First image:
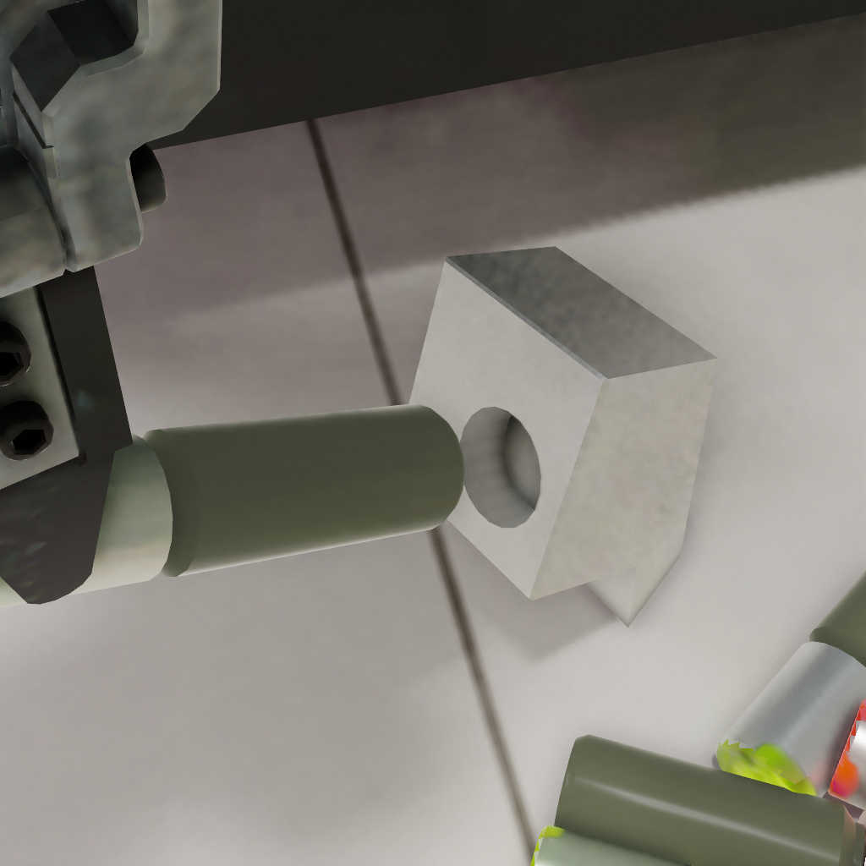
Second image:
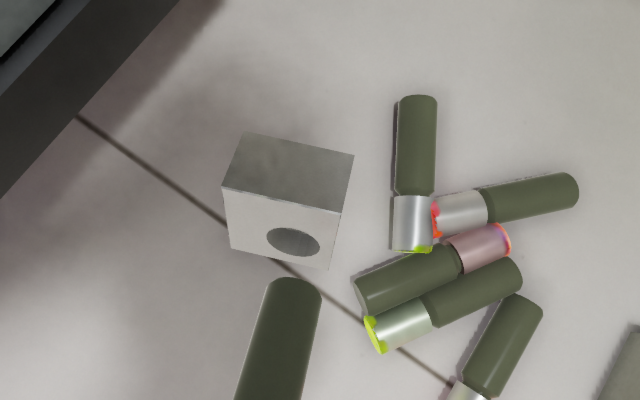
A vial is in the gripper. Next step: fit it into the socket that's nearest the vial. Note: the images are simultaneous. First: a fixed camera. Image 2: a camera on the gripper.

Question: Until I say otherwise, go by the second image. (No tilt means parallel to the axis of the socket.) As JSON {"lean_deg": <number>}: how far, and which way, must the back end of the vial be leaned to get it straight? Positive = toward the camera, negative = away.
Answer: {"lean_deg": -4.9}

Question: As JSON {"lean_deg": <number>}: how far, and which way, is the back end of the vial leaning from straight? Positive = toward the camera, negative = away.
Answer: {"lean_deg": 4.9}

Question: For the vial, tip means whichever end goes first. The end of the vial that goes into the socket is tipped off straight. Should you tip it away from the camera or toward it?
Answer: toward

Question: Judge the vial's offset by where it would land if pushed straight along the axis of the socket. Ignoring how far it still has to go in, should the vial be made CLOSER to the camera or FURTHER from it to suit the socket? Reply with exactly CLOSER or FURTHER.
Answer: FURTHER

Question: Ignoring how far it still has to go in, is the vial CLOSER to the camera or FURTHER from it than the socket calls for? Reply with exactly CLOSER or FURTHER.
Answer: CLOSER

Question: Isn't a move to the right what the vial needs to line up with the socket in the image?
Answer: No

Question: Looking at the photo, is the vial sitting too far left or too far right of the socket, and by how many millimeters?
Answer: Too far right, 5.5 mm

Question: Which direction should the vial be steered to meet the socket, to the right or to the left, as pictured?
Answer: It should be steered to the left.
